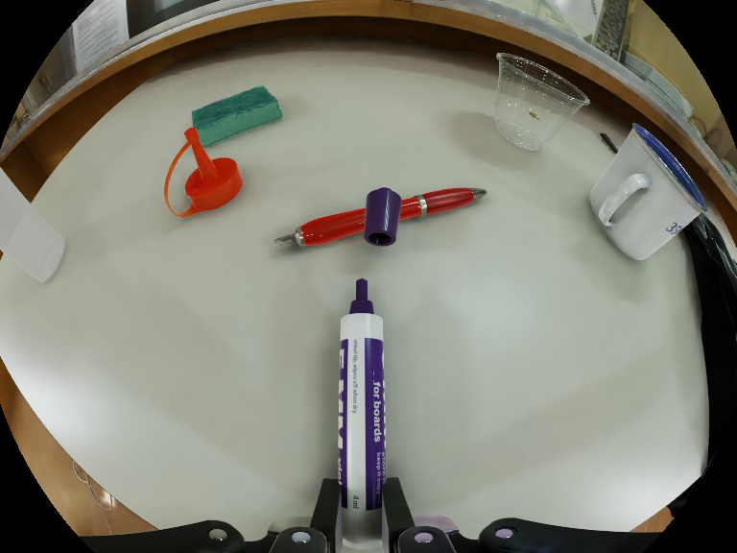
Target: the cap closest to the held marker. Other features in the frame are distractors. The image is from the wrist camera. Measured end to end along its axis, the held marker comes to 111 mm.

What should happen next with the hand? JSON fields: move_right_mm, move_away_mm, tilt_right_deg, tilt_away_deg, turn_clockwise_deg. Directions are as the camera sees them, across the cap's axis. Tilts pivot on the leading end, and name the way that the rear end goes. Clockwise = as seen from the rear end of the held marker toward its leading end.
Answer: {"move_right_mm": 6.0, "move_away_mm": 3.1, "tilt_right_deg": -7, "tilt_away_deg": 6, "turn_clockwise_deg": 0}
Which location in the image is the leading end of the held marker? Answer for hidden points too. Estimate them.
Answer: (361, 277)
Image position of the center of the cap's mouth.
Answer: (379, 238)
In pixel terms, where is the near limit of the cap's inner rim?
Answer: (380, 232)
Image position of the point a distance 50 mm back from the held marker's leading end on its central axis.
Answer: (361, 396)
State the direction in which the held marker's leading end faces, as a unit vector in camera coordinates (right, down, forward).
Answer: [-0.01, -0.89, 0.46]
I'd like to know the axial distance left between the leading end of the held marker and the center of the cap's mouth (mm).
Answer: 22 mm
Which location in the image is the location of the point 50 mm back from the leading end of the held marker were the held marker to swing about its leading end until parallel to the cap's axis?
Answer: (346, 395)
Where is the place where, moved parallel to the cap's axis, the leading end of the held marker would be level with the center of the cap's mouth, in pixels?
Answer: (367, 234)
